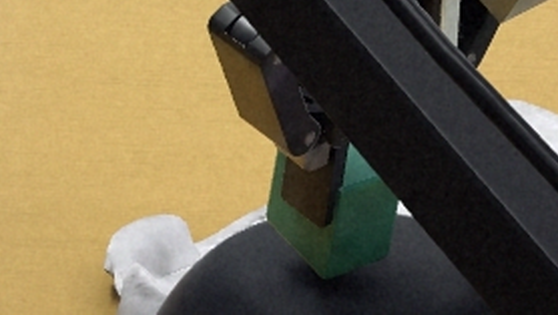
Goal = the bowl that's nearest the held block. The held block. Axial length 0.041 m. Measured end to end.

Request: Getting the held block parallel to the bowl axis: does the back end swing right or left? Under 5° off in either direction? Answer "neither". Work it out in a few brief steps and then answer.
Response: Lower end at (325, 238)
10 mm back along its center line: (330, 217)
If it were straight, that would be at (326, 212)
The difference has a component of 3.5 px right
At about 2.85 px/mm, that's 3.5 / 2.85 = 1.2 mm
Its back end leans asin(1.2 / 10) = 7° that way, so its lower end points left
So: left

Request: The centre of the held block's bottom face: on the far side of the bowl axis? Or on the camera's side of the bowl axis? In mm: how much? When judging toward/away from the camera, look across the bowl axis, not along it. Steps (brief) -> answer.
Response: Lower end at (325, 238), bowl at (358, 257)
Gap along the axis ≈ 12.7 mm
Pushed straight on, it lands at (324, 272)
Its miss has a component of 16.0 px towards the camera
Scale that way ≈ 1.12 px/mm
Offset = 16.0 / 1.12 = 14.3 mm
So: camera's side, 14.3 mm

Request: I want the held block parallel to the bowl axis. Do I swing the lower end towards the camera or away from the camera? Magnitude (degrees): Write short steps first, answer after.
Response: Lower end at (325, 238)
10 mm back along its center line: (330, 217)
If it were straight, that would be at (326, 212)
The difference has a component of 3.3 px towards the camera
At about 1.09 px/mm, that's 3.3 / 1.09 = 3.0 mm
Its back end leans asin(3.0 / 10) = 17° that way, so its lower end points away from the camera
So: towards, 17°
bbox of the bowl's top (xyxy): [229, 208, 486, 310]
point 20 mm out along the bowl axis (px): (360, 205)
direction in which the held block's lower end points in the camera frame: [-0.14, 0.81, 0.57]
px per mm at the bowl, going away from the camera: 1.1
